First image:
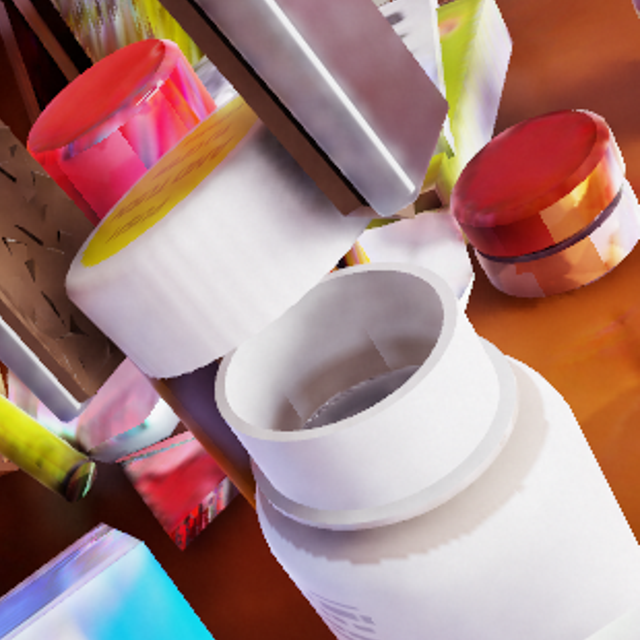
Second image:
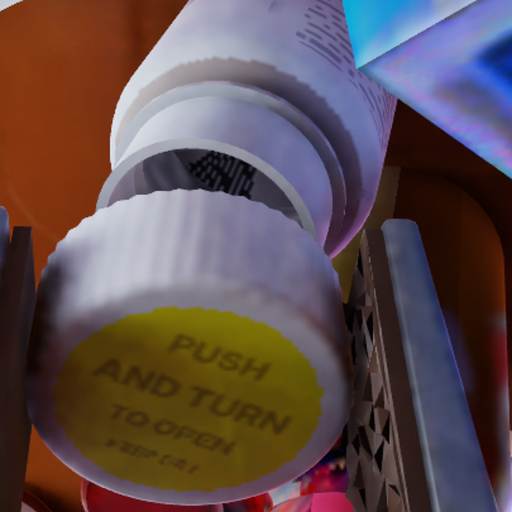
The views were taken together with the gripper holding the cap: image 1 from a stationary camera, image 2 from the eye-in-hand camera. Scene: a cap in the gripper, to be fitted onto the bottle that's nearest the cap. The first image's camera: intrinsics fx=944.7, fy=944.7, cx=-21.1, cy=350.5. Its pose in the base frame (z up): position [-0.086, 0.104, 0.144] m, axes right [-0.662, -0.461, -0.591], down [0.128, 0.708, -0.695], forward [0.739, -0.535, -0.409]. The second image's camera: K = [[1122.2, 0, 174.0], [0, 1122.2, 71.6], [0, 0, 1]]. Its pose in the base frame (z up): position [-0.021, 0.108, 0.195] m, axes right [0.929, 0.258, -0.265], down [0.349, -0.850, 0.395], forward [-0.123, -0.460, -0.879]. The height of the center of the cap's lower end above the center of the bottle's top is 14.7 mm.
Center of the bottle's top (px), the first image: (327, 346)
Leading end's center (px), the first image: (258, 264)
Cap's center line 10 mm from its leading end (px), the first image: (201, 205)
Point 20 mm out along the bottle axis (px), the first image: (251, 227)
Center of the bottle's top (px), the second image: (203, 241)
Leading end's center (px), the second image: (189, 309)
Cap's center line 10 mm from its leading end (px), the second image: (188, 371)
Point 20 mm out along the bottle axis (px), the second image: (162, 330)
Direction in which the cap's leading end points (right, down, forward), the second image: [0.02, -0.53, 0.85]
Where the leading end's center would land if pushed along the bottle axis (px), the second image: (217, 245)
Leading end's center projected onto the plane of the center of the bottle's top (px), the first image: (313, 349)
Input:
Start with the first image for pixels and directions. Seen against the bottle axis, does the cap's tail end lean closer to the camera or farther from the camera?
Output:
Farther
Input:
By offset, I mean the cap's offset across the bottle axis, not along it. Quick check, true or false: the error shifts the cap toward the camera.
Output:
False
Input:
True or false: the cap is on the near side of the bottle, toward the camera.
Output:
False
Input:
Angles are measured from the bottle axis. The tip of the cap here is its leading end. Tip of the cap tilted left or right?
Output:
Right
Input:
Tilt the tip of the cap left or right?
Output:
Left
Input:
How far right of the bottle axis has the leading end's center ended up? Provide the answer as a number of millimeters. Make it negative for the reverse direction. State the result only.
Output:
-2
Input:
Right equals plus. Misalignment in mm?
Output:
-2 mm
